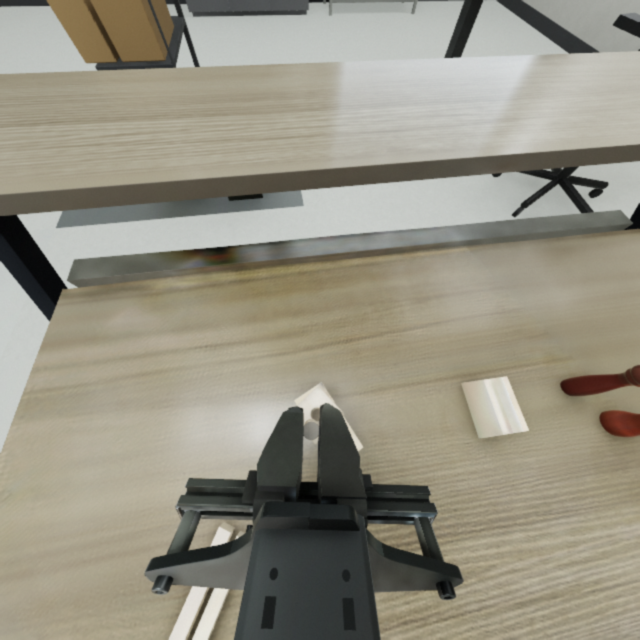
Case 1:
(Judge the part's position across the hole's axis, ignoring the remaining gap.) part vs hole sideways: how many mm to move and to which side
4.4 mm, right

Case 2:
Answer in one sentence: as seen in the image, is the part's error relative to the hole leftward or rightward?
Its error is leftward.

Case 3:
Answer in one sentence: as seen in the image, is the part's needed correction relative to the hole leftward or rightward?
Its needed correction is rightward.

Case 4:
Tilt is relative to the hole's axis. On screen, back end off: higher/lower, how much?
Lower, 3°

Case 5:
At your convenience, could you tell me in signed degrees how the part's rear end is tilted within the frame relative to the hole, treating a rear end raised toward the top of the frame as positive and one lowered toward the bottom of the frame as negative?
-3°

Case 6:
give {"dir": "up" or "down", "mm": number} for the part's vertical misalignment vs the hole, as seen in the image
{"dir": "down", "mm": 7.8}

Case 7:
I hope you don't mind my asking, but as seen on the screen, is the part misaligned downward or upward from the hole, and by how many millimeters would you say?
Downward, 7.8 mm

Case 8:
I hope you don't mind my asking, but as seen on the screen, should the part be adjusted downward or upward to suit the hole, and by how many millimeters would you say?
Upward, 7.8 mm
